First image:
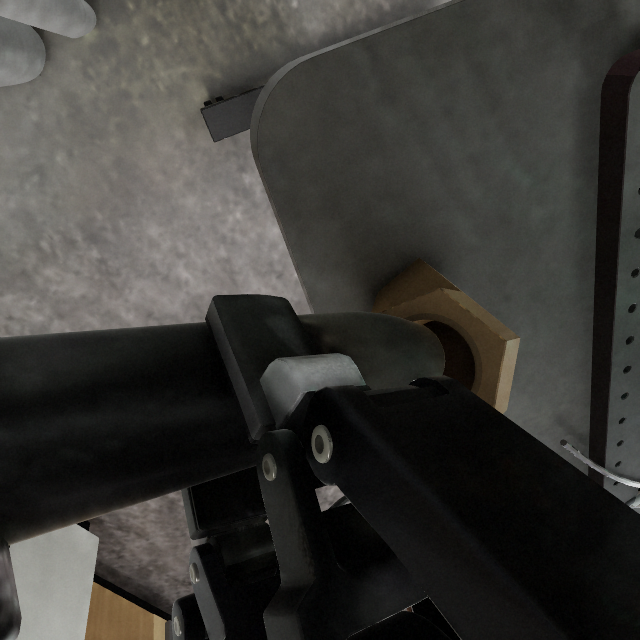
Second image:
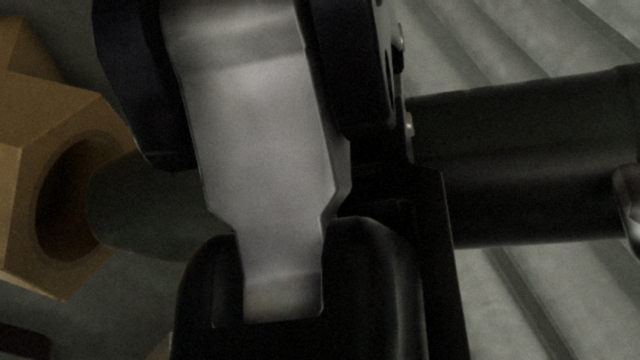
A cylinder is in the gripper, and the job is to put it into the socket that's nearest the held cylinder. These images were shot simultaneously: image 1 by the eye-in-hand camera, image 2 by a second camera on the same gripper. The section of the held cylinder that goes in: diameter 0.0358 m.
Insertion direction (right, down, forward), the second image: [-0.93, -0.24, 0.29]
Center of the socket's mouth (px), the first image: (426, 367)

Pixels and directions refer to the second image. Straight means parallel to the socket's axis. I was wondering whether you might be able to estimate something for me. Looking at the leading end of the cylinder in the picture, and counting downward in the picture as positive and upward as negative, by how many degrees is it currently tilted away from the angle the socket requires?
+20°

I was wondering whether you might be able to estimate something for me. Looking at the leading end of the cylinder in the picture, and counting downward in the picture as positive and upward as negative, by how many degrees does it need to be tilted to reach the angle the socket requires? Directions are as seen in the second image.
-20°
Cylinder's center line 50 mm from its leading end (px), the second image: (270, 189)

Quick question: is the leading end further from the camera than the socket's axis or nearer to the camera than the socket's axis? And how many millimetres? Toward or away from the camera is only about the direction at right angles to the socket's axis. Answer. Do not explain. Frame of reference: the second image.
Further, 4.4 mm

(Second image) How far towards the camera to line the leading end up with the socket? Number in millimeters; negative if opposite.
+4.4
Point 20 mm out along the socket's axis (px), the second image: (142, 218)
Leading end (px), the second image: (108, 205)
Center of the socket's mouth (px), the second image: (83, 200)
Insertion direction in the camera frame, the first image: [0.52, 0.00, 0.86]
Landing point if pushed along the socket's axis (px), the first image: (423, 355)
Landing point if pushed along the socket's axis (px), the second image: (92, 201)
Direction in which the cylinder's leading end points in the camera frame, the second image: [-0.96, 0.10, 0.27]
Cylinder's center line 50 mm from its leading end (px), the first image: (316, 377)
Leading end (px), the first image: (419, 356)
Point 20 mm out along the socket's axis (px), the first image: (408, 372)
